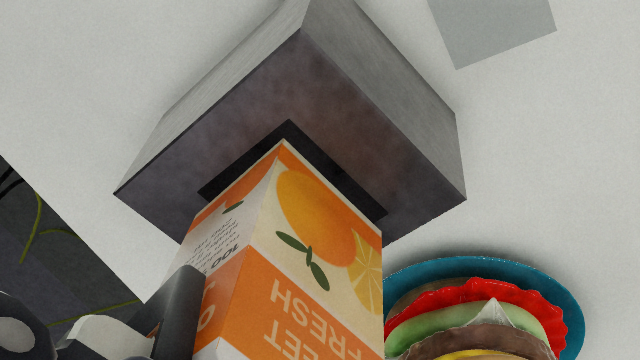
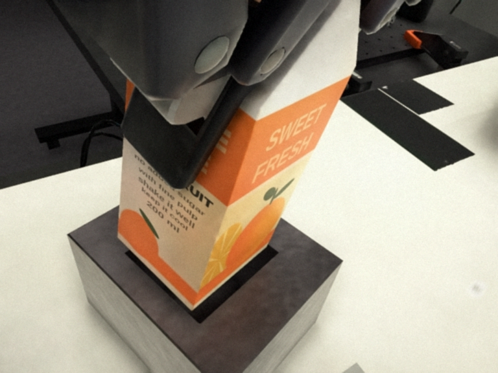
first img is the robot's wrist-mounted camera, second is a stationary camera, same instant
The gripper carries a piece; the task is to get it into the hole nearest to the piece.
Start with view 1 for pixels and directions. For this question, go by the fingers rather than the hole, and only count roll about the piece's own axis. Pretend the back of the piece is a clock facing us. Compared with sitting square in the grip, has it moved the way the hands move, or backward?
It has moved the way the hands move, 2.8°.
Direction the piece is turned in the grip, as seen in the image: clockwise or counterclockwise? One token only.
clockwise
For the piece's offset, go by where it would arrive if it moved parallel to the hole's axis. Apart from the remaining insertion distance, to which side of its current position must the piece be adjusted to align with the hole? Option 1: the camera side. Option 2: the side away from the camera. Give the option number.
1
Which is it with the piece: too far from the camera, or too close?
Too far from the camera, 3.1 mm.
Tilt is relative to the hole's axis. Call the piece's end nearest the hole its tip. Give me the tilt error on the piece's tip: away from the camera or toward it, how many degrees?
Away from the camera, 8.3°
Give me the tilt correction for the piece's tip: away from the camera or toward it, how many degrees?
Toward the camera, 8.3°
